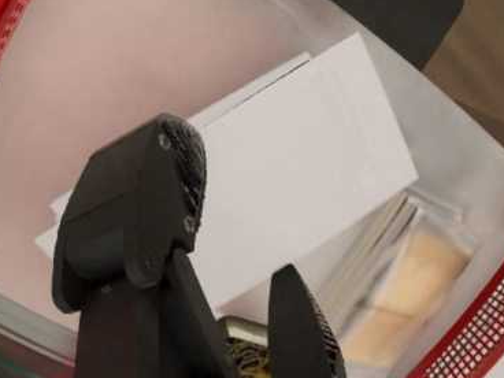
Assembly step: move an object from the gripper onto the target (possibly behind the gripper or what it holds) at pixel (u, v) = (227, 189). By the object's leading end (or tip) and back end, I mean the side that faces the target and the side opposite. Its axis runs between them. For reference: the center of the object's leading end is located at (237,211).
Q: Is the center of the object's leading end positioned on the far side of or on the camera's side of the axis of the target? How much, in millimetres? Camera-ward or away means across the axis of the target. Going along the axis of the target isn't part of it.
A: camera's side, 4.9 mm

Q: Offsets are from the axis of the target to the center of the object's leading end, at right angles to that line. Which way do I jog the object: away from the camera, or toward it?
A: away

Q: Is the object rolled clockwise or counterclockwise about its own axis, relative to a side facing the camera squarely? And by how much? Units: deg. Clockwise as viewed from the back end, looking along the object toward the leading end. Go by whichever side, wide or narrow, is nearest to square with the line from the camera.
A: counterclockwise, 13 degrees

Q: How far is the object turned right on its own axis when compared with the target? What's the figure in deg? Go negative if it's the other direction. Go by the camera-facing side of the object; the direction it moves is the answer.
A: 0

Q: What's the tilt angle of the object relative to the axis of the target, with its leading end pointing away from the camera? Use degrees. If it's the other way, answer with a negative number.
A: -7

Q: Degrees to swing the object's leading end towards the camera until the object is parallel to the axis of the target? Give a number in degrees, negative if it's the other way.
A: -7

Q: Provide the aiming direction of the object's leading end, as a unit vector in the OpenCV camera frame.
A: [-0.28, -0.33, 0.90]

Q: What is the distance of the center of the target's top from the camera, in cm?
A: 23.1 cm

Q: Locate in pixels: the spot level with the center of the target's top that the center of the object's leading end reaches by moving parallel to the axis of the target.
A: (225,181)

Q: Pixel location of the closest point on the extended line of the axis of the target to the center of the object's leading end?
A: (240,220)
